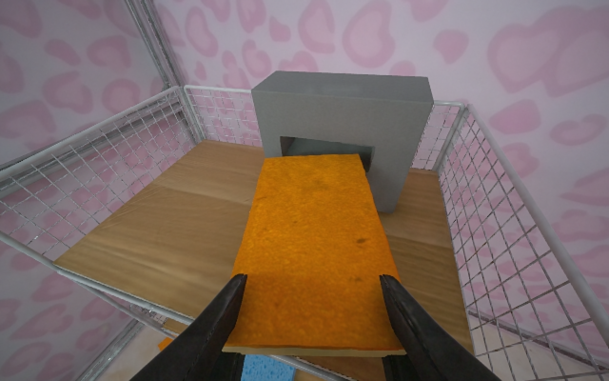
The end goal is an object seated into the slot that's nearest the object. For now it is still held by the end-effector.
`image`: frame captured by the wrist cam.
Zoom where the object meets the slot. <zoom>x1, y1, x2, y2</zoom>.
<zoom>110, 11, 480, 381</zoom>
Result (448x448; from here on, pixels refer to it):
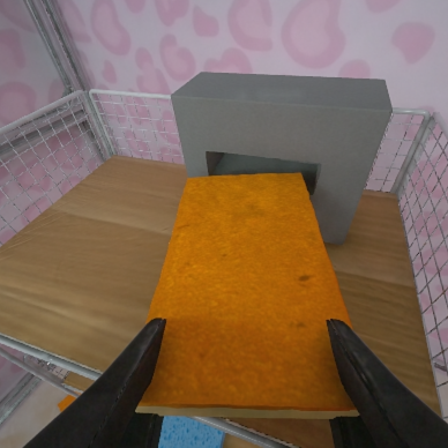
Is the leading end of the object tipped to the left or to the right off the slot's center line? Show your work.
Leading end at [243, 185]
50 mm back along its center line: [244, 246]
If it were straight, that would be at [214, 247]
The difference has a component of 26.6 px to the right
At about 2.1 px/mm, that's 26.6 / 2.1 = 12.7 mm
Its back end leans asin(12.7 / 50) = 15° that way, so its leading end points to the left
Answer: left
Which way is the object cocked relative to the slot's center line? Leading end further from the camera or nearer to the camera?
further
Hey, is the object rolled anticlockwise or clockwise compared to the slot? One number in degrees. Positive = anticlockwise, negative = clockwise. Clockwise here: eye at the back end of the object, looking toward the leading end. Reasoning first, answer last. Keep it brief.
Across its leading end, its midline runs from [189, 187] to [298, 184]
Matched to the slot, that would run from [189, 187] to [298, 184]
So it's rolled about 0°
Answer: 0
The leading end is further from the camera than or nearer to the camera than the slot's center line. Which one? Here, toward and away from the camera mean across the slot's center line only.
further
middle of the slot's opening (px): [259, 172]
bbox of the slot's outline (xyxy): [204, 149, 322, 195]
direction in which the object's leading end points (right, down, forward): [0.02, -0.66, 0.75]
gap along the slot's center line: 11.9 mm
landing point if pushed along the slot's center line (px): [249, 174]
